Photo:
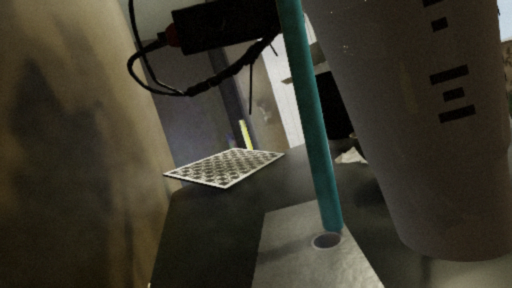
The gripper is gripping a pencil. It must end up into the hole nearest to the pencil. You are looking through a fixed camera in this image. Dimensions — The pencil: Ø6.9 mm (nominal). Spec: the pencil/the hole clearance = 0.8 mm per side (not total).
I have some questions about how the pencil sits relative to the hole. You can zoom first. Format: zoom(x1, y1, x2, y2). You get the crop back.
zoom(260, 130, 390, 260)
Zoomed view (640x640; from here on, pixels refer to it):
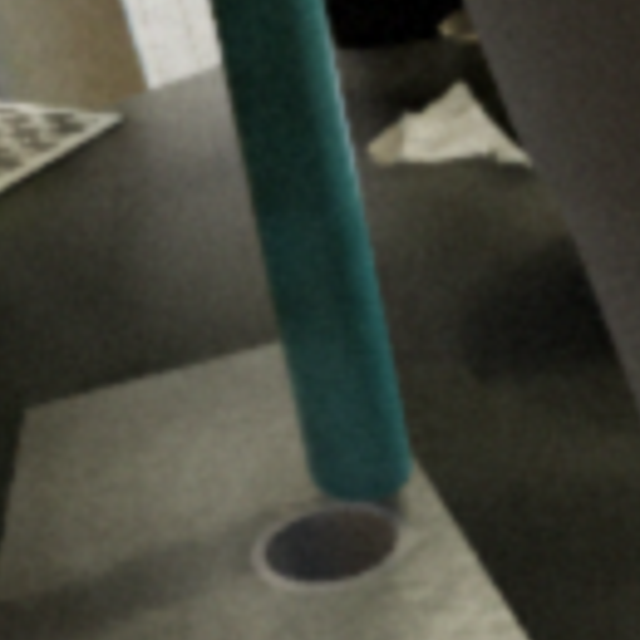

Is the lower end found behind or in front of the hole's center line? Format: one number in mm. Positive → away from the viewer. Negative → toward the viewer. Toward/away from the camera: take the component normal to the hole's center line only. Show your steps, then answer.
Lower end at (361, 481), hole at (329, 544)
Gap along the axis ≈ 1.3 mm
Pushed straight in, it lands at (367, 499)
Its miss has a component of 36.1 px away from the viewer
Scale that way ≈ 7.83 px/mm
Offset = 36.1 / 7.83 = 4.6 mm
=> 4.6

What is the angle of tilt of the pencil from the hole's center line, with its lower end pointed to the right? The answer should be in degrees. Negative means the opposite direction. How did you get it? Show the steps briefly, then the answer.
Lower end at (361, 481)
20 mm back along its center line: (306, 205)
If it were straight, that would be at (278, 205)
The difference has a component of 25.9 px to the right
At about 15.35 px/mm, that's 25.9 / 15.35 = 1.7 mm
Its tail end leans asin(1.7 / 20) = 5° that way, so its lower end points to the left
=> -5

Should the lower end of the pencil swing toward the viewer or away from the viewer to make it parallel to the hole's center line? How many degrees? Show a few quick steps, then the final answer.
If it were straight, the pencil would be seen about 63° from end-on
It's seen about 60° from end-on
Its tail end leans 63 - 60 = 3° toward the viewer, so its lower end points away from the viewer
=> Toward, 3 degrees
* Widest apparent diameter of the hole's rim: 134 px
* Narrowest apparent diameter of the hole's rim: 71 px
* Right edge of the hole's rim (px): (396, 530)
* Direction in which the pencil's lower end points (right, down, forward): [0.23, 0.96, 0.14]
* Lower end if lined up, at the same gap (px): (323, 525)
